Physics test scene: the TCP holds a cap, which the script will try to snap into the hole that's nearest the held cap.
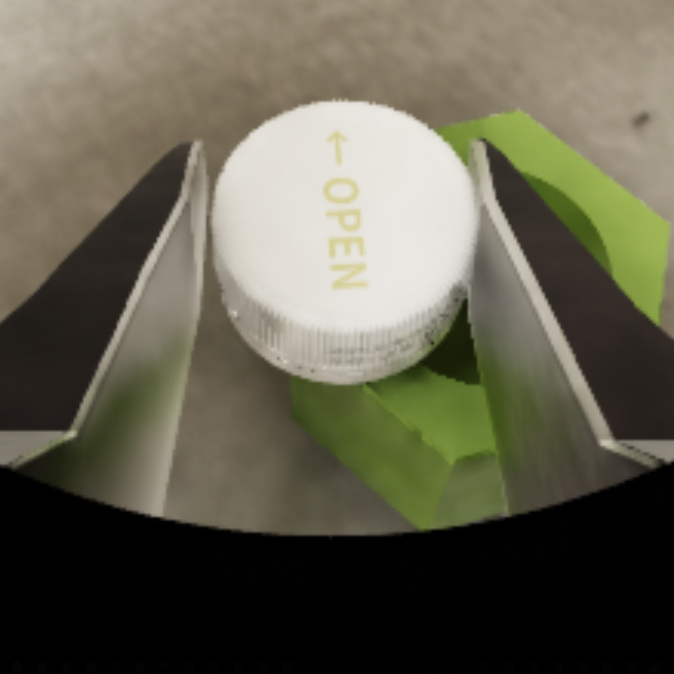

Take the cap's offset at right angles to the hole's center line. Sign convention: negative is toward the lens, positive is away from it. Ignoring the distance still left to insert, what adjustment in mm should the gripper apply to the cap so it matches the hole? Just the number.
5.1
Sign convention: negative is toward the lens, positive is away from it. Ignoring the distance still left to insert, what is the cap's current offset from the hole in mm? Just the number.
-5.1
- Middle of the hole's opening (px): (490,270)
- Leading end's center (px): (342,269)
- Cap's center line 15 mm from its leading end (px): (346,207)
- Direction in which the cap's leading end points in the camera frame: [-0.10, 0.45, 0.89]
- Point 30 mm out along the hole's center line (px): (532,135)
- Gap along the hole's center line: 2.3 mm
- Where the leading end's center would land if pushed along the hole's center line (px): (341,278)
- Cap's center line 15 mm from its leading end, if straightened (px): (347,206)
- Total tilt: 1.0°
